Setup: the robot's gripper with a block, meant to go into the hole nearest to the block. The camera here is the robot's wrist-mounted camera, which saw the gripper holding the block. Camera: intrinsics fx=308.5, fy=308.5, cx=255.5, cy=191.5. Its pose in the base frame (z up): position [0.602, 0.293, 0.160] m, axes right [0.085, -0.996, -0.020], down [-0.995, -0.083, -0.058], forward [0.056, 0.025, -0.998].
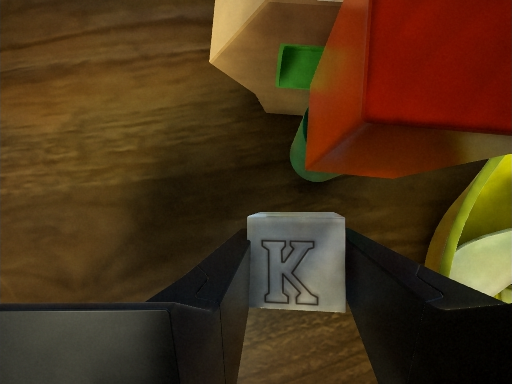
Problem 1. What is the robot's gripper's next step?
Swing the block's back end 5 deg to the left and 3 deg nearer to the camera, pivoting on its leading end. Twist it 7 deg clockwise, as seen from its back end. Shift the block 6 mm to the right. Then guide it straight in.
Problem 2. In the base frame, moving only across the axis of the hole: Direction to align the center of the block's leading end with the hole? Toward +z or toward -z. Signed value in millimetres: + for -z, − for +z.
-1
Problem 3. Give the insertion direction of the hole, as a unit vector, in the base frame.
[1.00, 0.00, 0.00]
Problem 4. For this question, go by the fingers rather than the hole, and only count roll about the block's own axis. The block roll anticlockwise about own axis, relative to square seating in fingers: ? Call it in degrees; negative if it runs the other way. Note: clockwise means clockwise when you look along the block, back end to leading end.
+8
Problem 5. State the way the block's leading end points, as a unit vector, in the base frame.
[1.00, 0.09, 0.04]
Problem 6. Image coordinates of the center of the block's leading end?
(295, 213)
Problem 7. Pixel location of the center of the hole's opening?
(324, 71)
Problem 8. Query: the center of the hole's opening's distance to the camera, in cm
12.1 cm
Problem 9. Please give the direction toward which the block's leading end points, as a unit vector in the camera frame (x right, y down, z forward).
[0.00, -1.00, 0.02]
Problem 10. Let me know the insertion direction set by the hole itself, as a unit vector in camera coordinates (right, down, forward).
[0.08, -0.99, 0.06]
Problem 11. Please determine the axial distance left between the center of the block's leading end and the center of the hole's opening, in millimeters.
51 mm
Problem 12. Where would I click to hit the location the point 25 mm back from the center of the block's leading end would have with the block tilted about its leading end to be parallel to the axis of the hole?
(290, 285)
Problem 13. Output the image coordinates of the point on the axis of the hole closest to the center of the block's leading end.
(313, 215)
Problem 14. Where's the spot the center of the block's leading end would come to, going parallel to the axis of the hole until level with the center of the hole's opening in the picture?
(306, 72)
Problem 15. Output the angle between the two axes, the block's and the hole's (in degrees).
5 deg
